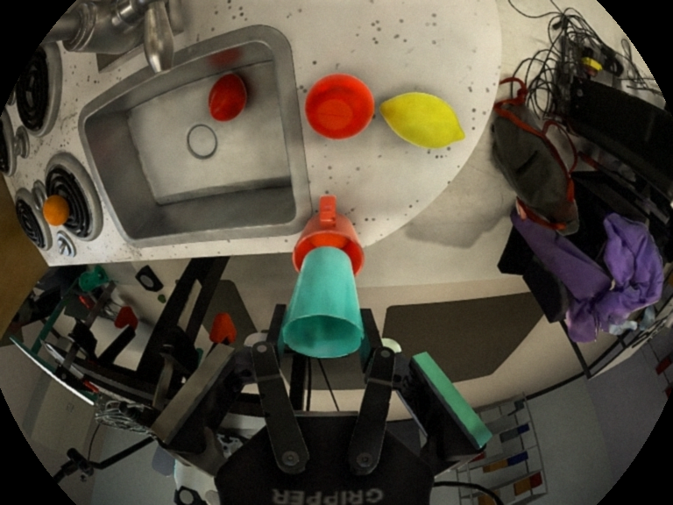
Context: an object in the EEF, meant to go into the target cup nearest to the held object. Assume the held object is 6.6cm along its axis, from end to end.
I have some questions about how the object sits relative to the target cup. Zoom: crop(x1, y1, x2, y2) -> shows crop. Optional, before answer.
crop(230, 180, 440, 390)
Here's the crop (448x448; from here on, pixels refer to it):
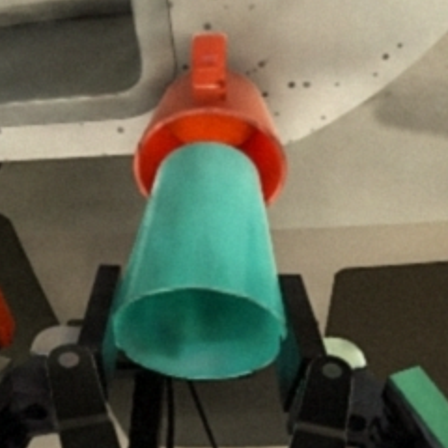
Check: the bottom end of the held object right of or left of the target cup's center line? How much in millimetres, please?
Left, 0.5 mm
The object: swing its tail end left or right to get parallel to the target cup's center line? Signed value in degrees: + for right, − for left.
0
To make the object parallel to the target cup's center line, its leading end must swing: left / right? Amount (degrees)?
0°
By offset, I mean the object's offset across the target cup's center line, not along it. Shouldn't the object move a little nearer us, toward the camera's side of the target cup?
No
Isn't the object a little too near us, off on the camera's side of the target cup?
Yes
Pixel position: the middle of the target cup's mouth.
(209, 173)
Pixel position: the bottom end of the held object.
(208, 181)
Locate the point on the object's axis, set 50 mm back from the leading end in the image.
(201, 294)
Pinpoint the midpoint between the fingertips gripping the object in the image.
(198, 293)
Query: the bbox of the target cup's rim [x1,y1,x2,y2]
[139, 114, 281, 222]
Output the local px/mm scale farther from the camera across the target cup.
2.0
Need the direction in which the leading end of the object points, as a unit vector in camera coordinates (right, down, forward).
[0.01, -0.63, 0.78]
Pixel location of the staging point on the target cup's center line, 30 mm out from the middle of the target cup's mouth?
(207, 231)
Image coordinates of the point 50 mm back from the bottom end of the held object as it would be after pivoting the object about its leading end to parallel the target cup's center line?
(202, 294)
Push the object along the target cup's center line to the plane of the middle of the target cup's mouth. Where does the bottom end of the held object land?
(208, 162)
